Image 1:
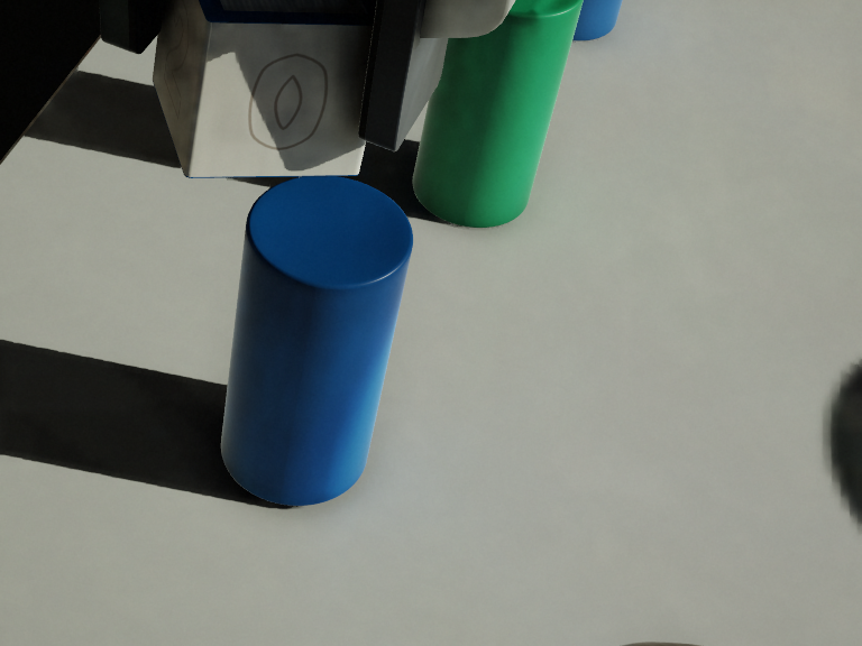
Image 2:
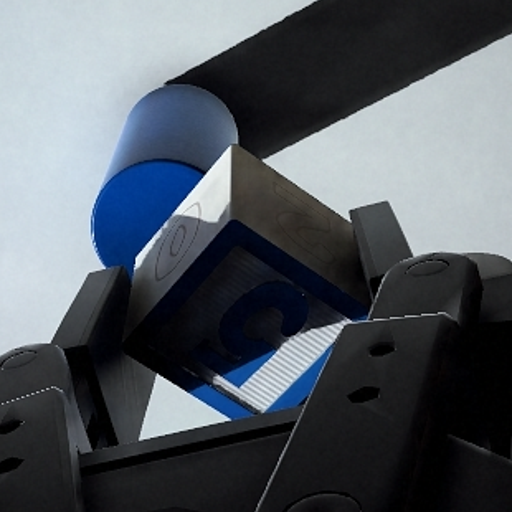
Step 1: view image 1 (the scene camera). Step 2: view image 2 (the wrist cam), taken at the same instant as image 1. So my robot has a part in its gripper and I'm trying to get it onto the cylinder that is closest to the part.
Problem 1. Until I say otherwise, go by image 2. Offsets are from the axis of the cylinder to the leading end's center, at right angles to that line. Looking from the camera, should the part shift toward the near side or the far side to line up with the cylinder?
Far side
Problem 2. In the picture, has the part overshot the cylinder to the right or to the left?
It has overshot to the right.
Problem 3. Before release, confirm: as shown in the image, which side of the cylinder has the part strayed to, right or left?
Right
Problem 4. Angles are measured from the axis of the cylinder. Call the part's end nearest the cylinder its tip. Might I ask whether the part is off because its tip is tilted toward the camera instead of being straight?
Yes
